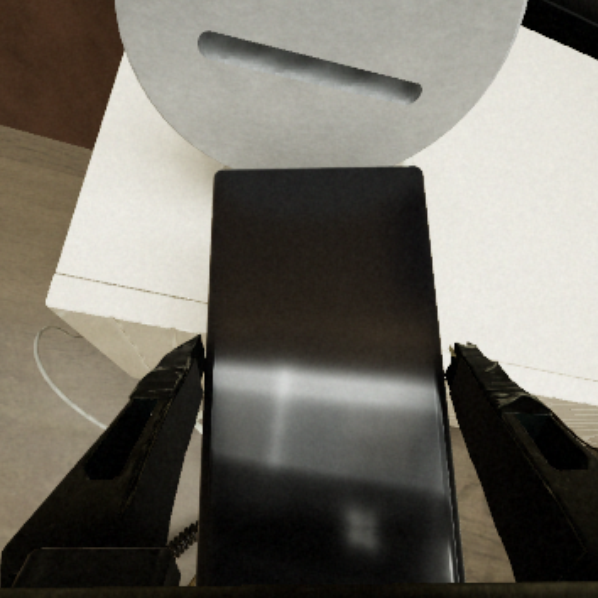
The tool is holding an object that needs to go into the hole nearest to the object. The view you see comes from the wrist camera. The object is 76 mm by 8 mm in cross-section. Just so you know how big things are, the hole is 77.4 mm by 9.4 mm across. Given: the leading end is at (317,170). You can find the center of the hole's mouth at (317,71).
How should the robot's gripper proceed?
Roll the object 16 deg clockwise, as seen from its tail end. Move the object 0.9 mm to the right and 17.8 mm toward the viewer. Then slide it straight in.
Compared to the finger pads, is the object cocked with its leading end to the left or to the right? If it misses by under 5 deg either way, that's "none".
none
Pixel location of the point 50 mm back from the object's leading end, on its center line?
(321,300)
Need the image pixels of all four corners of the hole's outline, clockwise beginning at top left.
(197,27), (427,85), (412,107), (197,56)
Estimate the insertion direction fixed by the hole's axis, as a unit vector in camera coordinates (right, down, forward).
[-0.01, -0.97, 0.22]
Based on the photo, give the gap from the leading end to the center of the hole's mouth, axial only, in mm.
24.0 mm
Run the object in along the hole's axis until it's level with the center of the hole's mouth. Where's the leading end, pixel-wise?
(316,114)
